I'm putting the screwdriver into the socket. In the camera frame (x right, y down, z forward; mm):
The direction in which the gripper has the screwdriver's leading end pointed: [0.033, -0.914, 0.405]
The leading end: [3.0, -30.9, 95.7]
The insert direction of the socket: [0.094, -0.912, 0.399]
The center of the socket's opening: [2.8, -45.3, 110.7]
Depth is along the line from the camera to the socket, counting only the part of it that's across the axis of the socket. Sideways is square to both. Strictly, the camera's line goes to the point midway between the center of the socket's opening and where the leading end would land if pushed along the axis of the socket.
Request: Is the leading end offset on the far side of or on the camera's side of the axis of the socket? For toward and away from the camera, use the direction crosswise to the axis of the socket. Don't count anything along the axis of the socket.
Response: Camera's side
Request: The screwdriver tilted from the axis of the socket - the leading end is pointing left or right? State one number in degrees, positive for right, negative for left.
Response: -3
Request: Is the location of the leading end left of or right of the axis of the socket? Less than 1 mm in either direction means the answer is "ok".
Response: Right
